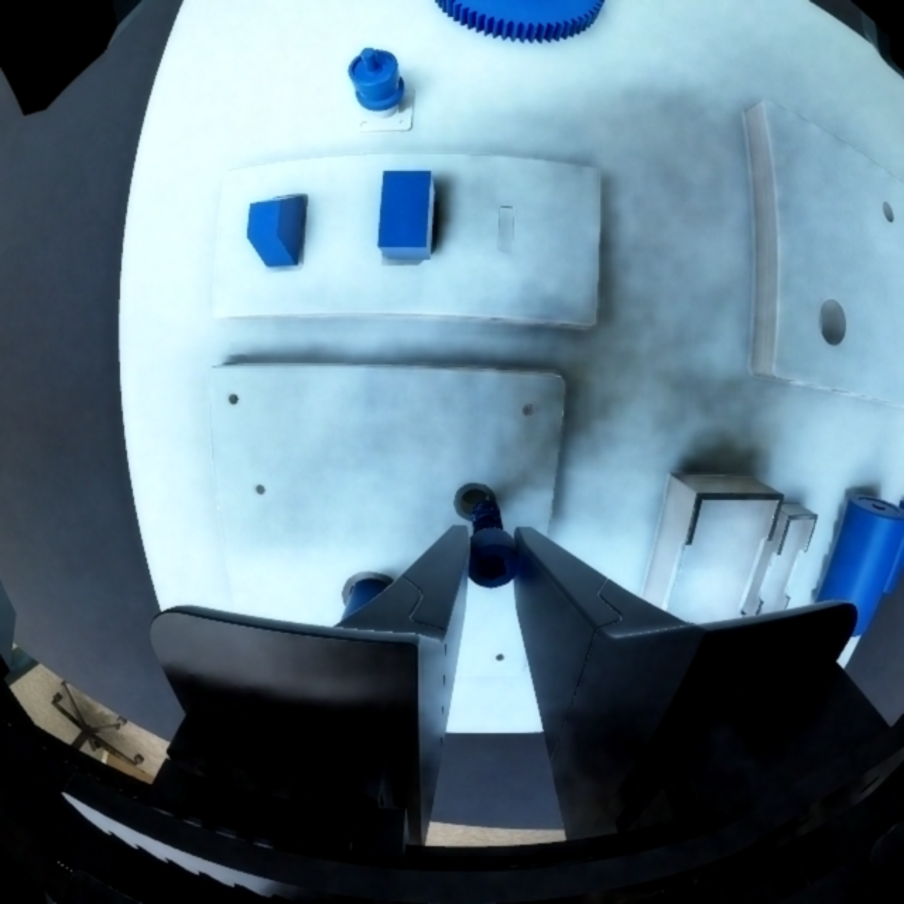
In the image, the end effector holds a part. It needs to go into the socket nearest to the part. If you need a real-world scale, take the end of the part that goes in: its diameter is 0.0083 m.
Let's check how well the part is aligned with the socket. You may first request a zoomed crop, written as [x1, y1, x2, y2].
[380, 440, 530, 590]
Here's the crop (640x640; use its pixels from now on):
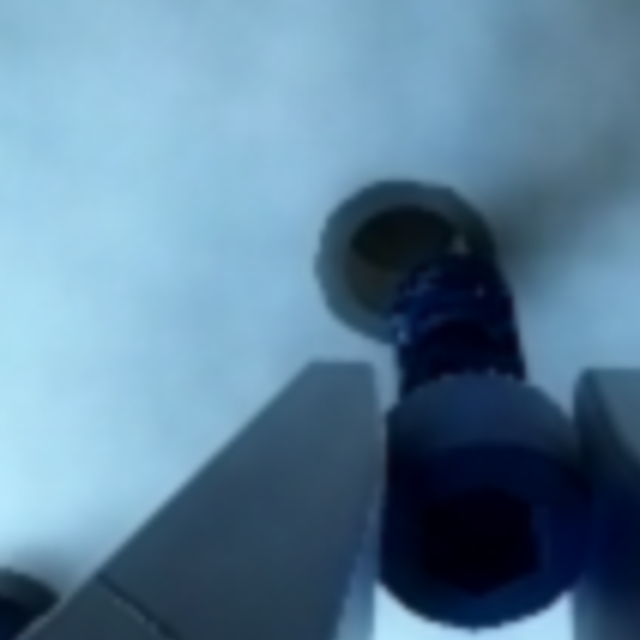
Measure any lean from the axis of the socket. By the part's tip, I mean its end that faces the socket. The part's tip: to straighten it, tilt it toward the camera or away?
Away, by 5.4°.
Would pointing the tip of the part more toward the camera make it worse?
Yes
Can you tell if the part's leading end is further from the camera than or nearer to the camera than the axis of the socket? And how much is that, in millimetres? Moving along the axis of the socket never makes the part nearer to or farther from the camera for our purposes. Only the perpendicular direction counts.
1.6 mm further
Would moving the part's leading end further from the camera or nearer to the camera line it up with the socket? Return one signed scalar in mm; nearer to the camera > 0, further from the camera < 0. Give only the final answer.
1.6
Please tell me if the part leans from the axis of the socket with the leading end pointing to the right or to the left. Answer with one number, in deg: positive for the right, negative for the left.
0.8
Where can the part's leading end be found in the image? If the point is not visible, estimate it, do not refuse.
(452, 304)
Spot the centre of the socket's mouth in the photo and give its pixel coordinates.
(406, 264)
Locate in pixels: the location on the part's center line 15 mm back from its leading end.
(466, 418)
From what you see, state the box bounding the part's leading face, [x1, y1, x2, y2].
[391, 250, 512, 357]
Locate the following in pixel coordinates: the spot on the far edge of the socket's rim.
(414, 321)
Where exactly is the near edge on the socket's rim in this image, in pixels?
(398, 206)
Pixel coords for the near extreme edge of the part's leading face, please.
(444, 250)
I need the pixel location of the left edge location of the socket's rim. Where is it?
(344, 273)
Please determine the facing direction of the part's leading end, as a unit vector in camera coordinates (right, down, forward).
[0.01, -0.34, 0.94]
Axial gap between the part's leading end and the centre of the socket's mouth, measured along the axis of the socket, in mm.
4.5 mm
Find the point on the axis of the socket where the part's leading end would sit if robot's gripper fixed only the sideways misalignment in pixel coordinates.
(409, 288)
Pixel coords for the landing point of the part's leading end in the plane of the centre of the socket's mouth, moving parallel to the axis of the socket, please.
(448, 280)
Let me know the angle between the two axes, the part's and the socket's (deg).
5.4
